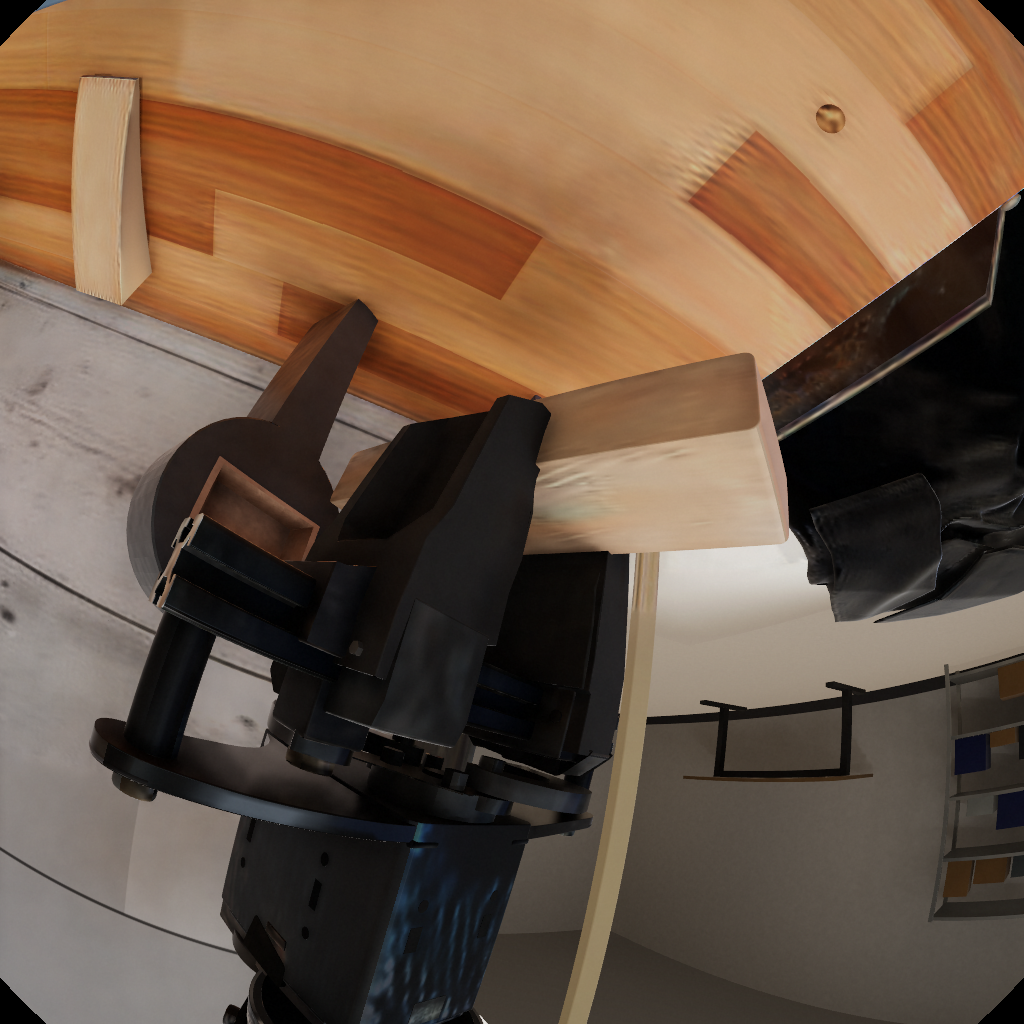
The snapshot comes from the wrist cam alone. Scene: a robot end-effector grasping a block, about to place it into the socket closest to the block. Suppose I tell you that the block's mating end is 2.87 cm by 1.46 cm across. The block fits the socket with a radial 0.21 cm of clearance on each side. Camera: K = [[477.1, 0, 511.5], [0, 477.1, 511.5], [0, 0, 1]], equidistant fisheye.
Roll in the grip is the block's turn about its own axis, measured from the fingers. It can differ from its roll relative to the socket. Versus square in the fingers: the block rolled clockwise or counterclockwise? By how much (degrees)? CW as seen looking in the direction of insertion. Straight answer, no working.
Clockwise, 2°
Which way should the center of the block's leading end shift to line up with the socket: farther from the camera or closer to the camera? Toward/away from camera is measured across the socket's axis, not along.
Closer
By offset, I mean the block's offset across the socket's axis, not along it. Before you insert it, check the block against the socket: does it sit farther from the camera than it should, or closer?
Farther
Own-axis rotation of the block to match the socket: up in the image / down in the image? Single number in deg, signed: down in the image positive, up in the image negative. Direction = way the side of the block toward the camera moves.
2
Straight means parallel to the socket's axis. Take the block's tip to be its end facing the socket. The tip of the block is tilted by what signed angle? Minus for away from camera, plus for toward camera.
-7°
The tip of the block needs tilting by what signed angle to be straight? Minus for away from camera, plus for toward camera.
+7°
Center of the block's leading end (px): [381, 509]
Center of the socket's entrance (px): [257, 528]
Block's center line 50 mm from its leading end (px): [548, 483]
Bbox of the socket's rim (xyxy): [191, 463, 314, 587]
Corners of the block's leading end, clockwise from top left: [352, 452], [428, 514], [410, 561], [327, 502]
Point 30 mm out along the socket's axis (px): [324, 517]
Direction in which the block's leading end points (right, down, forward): [-0.79, 0.09, 0.61]
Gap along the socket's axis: 24.8 mm
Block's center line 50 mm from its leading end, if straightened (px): [564, 483]
